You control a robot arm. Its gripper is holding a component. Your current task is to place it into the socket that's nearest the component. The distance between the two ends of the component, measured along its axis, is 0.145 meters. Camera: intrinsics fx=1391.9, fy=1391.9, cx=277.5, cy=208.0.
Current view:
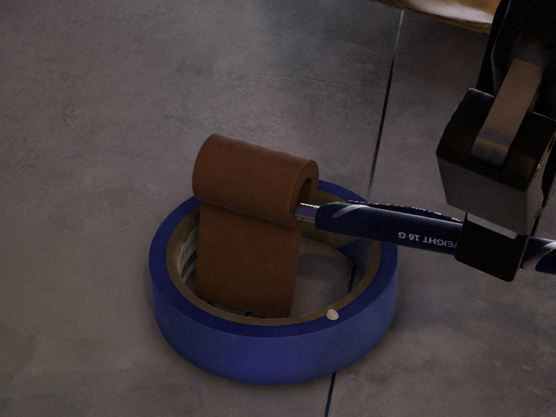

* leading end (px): (296, 210)
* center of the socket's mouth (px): (304, 193)
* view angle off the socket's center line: 70°
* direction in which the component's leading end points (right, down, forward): [-0.88, -0.16, 0.45]
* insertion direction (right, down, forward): [-0.90, -0.26, 0.36]
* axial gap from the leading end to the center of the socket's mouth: 2.0 mm
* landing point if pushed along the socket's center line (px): (291, 209)
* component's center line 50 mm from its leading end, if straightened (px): (424, 247)
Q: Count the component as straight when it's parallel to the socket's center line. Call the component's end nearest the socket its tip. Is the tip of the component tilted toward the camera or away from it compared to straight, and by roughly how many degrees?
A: Away from the camera, 6°
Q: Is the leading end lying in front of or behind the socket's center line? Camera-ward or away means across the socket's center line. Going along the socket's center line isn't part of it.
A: in front
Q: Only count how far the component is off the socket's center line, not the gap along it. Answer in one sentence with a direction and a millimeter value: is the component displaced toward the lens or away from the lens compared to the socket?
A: It is displaced 8.0 mm toward the lens.
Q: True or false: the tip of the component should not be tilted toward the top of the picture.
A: False
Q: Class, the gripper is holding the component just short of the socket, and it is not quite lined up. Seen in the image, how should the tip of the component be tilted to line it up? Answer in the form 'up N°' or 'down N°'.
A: up 5°
